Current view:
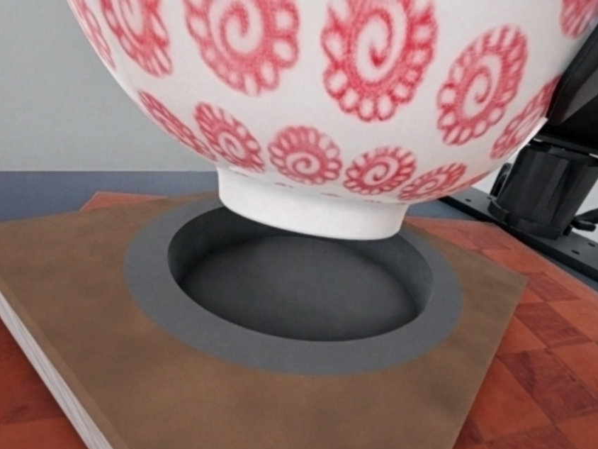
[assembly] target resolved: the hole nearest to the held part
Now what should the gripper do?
Swing the held part's back end 11° towards the camera, pivoting on its leading end. Shift the held part 1 mm right and 7 mm away from the camera. Then slide it straight in.
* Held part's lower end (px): x=314, y=212
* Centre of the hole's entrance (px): x=313, y=249
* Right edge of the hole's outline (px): x=430, y=268
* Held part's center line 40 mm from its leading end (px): x=339, y=52
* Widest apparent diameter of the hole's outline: 269 px
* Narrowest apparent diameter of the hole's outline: 136 px
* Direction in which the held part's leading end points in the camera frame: [-0.21, 0.91, 0.35]
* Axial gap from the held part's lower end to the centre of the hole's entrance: 16 mm
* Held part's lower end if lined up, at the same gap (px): x=320, y=204
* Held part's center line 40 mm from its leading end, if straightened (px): x=337, y=46
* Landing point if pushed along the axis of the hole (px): x=307, y=260
